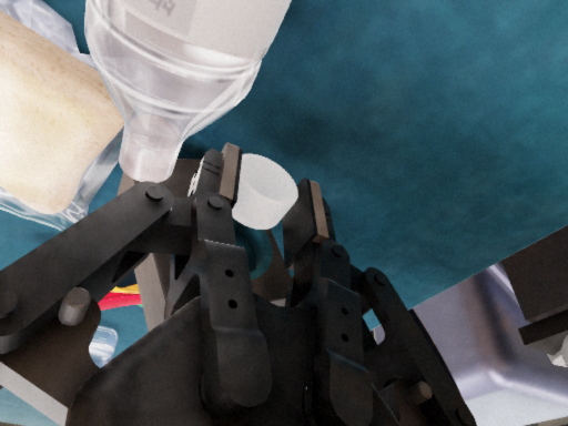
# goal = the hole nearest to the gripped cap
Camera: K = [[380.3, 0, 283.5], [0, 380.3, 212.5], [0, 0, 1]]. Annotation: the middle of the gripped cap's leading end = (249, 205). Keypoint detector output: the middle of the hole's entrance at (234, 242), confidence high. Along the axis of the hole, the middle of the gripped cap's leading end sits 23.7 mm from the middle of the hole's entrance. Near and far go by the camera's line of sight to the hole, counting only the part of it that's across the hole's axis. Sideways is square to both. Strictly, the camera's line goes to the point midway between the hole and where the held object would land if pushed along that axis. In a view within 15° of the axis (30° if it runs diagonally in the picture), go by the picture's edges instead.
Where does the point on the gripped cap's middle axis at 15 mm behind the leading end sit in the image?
(264, 182)

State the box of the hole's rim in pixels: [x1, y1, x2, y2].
[201, 214, 265, 273]

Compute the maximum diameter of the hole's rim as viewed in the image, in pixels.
68 px

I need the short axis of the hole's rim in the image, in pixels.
53 px

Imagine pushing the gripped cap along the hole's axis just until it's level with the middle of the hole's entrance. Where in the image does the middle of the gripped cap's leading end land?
(229, 233)

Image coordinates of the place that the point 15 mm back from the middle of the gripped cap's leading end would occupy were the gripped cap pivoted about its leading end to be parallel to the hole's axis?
(263, 184)

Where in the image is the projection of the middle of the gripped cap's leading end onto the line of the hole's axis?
(254, 215)

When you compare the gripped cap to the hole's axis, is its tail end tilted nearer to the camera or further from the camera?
further

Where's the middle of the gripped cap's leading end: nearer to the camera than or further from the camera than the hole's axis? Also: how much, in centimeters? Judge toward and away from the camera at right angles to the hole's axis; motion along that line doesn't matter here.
further, 0.31 cm

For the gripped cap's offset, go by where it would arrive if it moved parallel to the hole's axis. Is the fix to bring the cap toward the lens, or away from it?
Toward the lens, 3.1 mm.

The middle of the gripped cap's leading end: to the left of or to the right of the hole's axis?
left

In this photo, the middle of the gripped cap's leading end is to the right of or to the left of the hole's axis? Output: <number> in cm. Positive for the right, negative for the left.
-0.45
